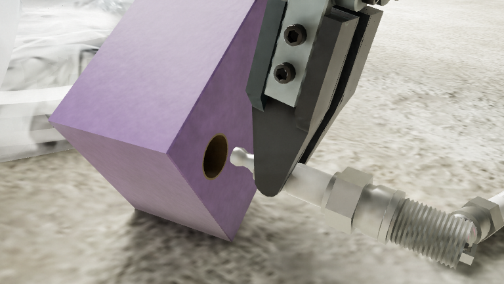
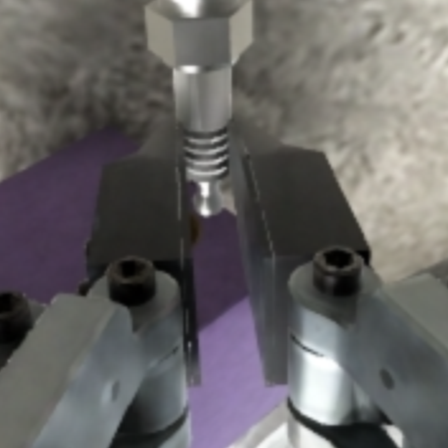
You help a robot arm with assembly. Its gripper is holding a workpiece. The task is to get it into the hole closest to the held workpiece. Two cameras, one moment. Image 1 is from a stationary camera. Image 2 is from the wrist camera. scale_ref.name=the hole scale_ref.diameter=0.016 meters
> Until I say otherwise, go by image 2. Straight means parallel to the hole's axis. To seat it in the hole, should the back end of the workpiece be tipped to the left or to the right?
left
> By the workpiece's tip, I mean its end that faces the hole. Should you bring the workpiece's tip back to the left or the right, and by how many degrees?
The right, 2°
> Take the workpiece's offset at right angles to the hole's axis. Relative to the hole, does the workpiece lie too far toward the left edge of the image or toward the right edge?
It lies too far toward the right edge.
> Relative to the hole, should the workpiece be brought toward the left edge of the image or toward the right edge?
It should be brought toward the left edge.
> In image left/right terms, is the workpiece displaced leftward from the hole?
No
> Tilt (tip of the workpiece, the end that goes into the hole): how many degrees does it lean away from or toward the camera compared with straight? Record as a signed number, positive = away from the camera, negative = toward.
-6°
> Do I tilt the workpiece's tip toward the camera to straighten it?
No.
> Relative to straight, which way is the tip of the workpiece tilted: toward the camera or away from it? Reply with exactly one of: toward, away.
toward
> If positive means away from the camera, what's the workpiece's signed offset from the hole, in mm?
-8.2 mm
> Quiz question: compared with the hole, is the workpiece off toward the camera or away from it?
Toward it
